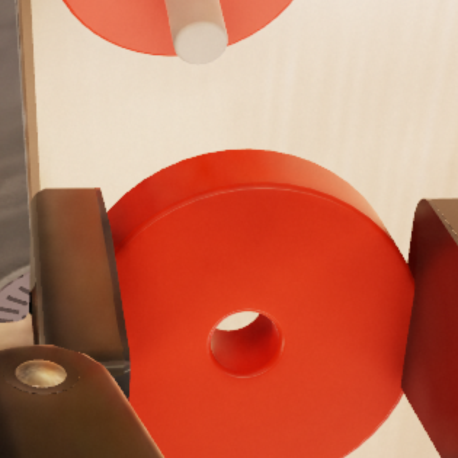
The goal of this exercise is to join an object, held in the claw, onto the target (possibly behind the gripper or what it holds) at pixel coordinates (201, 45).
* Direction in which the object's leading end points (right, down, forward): [-0.05, -0.37, 0.93]
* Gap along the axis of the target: 0.0352 m
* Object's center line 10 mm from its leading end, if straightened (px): (248, 367)
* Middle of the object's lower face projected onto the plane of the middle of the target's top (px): (194, 103)
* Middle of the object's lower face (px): (234, 300)
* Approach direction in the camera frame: [-0.05, -0.64, 0.76]
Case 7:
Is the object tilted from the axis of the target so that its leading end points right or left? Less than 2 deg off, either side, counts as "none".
Left
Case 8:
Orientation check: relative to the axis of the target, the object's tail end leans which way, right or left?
Right
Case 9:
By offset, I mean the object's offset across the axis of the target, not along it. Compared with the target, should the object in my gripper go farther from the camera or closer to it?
It should go closer to the camera.
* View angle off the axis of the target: 38 deg
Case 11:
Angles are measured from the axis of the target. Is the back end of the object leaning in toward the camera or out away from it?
toward
